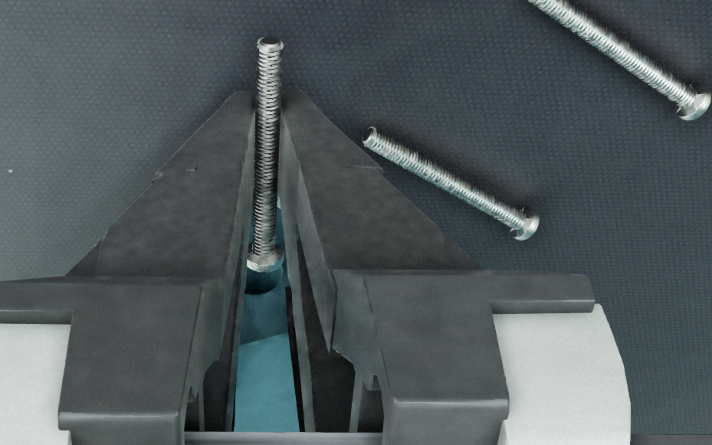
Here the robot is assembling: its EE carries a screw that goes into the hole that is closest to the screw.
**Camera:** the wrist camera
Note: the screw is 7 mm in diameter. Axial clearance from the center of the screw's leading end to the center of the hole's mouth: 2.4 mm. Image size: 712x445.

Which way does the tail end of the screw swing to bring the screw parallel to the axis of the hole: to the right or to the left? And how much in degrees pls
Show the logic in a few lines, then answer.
Leading end at (263, 264)
30 mm back along its center line: (267, 113)
If it were straight, that would be at (266, 141)
The difference has a component of 0.6 px to the right
At about 6.55 px/mm, that's 0.6 / 6.55 = 0.1 mm
Its tail end leans asin(0.1 / 30) = 0° that way
Answer: 0°

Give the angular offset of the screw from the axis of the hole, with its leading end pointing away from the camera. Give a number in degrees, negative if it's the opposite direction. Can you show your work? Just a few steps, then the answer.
Leading end at (263, 264)
30 mm back along its center line: (267, 113)
If it were straight, that would be at (266, 141)
The difference has a component of 31.8 px further from the camera
At about 4.67 px/mm, that's 31.8 / 4.67 = 6.8 mm
Its tail end leans asin(6.8 / 30) = 13° that way, so its leading end points nearer to the camera
Answer: -13
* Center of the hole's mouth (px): (254, 271)
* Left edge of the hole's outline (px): (224, 270)
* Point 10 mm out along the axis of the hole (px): (254, 234)
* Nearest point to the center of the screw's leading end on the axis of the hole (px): (254, 262)
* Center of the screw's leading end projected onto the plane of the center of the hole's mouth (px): (262, 273)
